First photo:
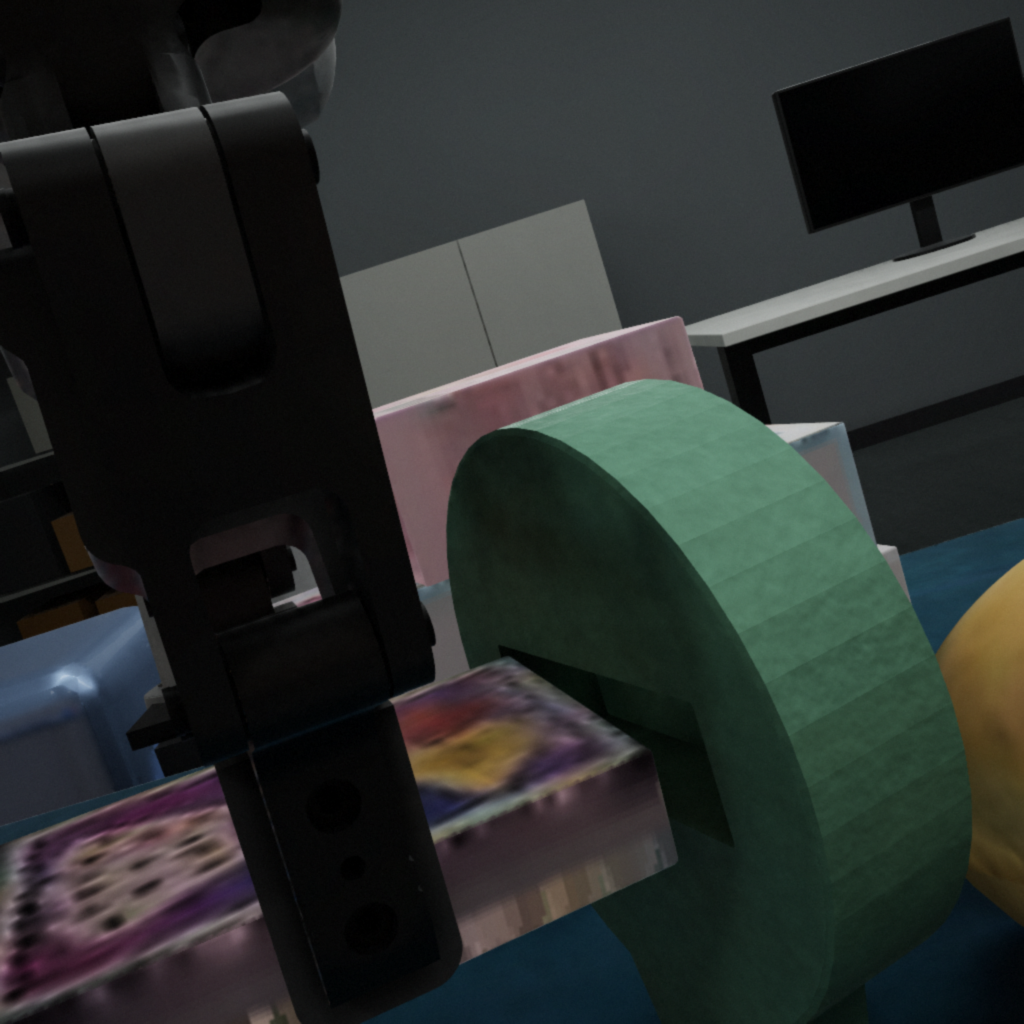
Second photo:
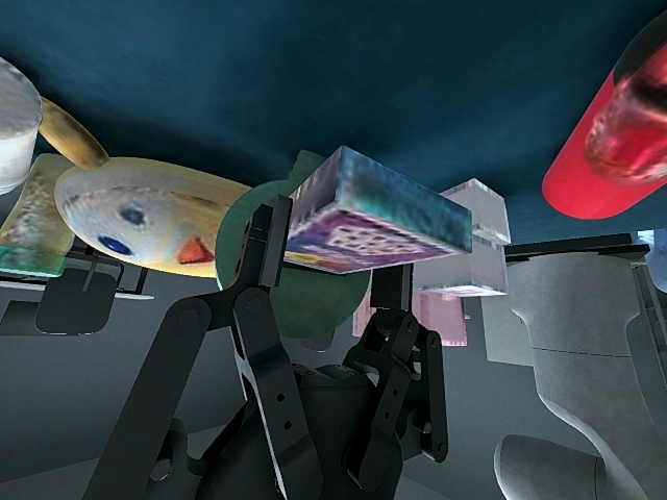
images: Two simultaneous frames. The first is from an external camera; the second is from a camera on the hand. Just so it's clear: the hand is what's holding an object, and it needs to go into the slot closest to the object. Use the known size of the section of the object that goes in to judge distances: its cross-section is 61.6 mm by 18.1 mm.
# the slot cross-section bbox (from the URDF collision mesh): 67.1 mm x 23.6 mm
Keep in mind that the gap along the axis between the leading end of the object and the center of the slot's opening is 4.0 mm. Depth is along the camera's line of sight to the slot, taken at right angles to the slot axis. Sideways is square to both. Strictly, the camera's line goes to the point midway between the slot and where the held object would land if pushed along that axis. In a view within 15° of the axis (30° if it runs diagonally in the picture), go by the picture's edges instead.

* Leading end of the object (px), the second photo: x=302, y=252
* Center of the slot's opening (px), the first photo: x=598, y=731
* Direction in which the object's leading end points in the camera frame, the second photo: [-0.52, 0.17, 0.84]
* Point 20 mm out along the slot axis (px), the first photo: x=499, y=782
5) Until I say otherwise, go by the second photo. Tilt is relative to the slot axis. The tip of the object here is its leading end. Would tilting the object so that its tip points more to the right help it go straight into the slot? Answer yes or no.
yes
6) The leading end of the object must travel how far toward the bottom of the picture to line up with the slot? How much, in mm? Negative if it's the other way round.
0
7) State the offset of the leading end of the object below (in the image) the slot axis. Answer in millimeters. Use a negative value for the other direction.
0
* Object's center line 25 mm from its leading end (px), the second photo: x=320, y=244
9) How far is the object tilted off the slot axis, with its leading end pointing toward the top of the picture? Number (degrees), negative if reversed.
3
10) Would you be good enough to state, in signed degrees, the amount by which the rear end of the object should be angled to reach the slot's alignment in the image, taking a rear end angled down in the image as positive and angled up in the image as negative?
-3°
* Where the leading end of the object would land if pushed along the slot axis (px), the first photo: x=605, y=731
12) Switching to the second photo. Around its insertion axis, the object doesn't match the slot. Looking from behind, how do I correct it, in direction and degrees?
Counter-clockwise by 3°
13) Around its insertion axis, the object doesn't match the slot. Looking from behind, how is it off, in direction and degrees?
Clockwise by 3°
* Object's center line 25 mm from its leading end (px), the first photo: x=449, y=797
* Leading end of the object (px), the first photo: x=586, y=741
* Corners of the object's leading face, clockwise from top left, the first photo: x=509, y=653, x=660, y=744, x=688, y=858, x=532, y=739
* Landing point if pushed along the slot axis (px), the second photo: x=300, y=253
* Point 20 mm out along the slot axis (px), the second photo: x=315, y=246
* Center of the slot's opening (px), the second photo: x=304, y=253
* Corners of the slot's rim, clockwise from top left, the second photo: x=256, y=226, x=348, y=245, x=346, y=277, x=250, y=262
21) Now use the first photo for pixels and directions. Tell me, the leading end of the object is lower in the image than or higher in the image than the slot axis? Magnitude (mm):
Lower, 1 mm
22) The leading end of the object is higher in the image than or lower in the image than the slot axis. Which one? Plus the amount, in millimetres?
Lower, 1 mm
